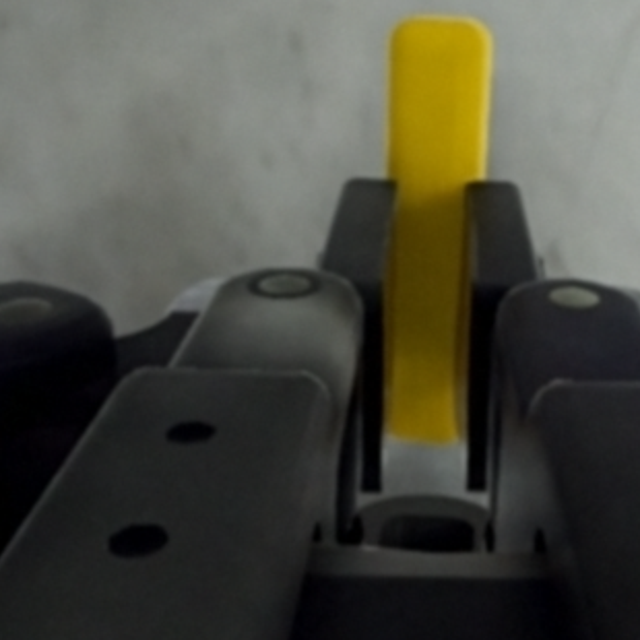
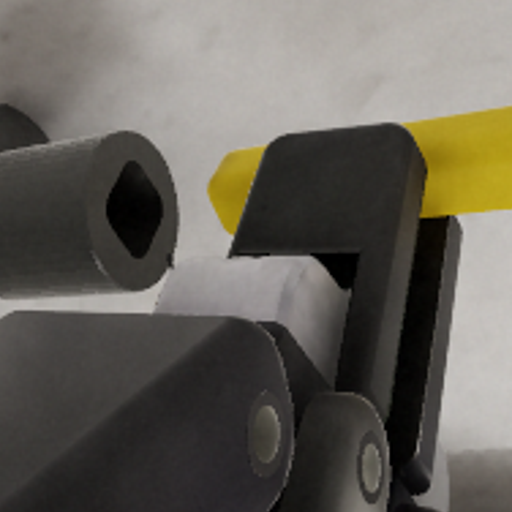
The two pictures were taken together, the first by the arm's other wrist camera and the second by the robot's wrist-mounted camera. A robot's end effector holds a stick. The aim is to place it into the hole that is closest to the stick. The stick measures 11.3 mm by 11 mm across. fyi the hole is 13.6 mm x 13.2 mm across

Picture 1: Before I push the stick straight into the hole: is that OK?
No. Twist the stick 8° counterclockwise, as seen from its tail end. Then guide it straight in.
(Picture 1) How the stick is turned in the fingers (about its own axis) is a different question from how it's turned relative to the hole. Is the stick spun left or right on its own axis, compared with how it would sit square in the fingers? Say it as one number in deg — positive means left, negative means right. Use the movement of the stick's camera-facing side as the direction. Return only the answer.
13
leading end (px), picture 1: (427, 431)
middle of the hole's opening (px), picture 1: (426, 541)
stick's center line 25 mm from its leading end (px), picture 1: (433, 250)
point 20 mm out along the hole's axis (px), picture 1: (431, 410)
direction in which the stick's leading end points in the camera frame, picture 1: [-0.04, 0.94, 0.34]
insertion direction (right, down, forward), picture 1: [-0.04, 0.94, 0.35]
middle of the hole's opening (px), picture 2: (135, 208)
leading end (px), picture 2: (221, 194)
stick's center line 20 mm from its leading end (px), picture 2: (341, 179)
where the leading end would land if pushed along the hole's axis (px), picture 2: (134, 206)
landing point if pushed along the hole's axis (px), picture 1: (423, 540)
